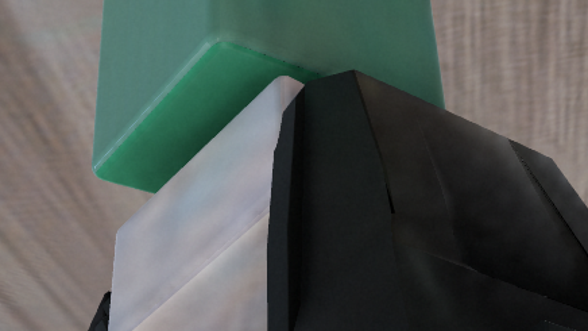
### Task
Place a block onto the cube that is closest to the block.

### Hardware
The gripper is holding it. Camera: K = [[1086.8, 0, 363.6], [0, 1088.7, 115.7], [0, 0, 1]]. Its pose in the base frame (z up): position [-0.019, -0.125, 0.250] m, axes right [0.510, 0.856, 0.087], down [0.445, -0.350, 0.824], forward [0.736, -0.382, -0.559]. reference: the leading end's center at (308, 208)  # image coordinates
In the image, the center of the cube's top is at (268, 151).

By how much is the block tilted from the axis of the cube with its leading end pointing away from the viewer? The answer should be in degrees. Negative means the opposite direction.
+11
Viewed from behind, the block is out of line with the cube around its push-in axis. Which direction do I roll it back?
Counterclockwise
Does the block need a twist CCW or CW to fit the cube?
It needs a 6° twist CCW.
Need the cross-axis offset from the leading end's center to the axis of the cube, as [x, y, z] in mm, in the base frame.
[-4.1, -2.1, 0.0]
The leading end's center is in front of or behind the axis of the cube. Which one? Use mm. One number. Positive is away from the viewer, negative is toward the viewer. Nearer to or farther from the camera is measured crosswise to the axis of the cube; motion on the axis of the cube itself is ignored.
+2
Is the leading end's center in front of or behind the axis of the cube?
Behind
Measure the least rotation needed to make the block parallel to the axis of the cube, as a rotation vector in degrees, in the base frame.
[6, 9, 0]
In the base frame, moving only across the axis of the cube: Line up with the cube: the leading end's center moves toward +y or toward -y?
-y
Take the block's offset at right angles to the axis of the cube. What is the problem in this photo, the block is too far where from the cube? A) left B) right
B
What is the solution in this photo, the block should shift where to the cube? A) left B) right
A
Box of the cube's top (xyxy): [82, 34, 458, 238]
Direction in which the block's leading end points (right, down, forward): [-0.09, -0.71, 0.70]
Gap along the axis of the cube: 6 mm
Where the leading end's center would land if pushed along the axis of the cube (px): (305, 160)
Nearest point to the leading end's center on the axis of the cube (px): (270, 199)
